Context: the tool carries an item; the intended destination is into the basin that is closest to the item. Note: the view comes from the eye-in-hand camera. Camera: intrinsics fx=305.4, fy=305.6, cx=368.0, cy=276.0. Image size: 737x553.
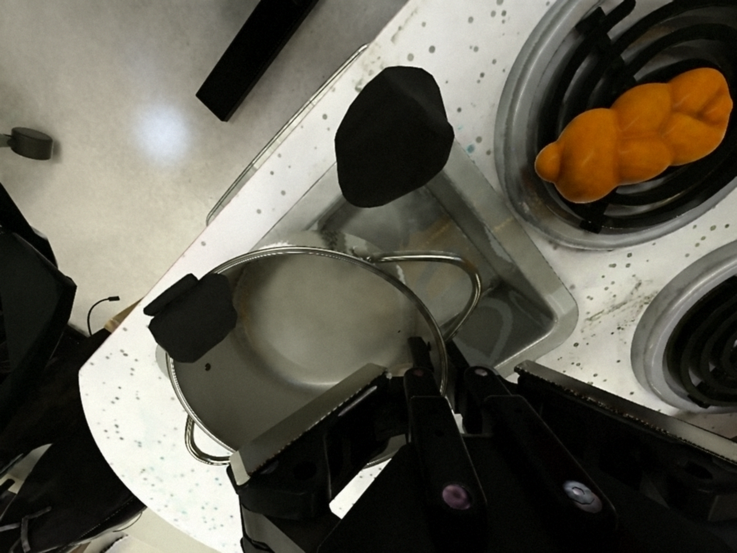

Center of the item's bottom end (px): [326, 315]
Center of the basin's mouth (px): [356, 344]
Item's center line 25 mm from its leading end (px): [320, 337]
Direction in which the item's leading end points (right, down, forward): [0.01, -0.38, 0.92]
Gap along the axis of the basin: 2.9 mm
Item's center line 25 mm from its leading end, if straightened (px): [320, 337]
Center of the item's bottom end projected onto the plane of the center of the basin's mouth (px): [327, 313]

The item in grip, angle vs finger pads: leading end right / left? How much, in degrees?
0 deg

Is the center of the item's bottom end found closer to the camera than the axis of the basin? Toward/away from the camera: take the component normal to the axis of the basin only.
Yes

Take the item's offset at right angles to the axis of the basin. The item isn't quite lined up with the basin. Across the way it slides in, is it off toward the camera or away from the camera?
toward
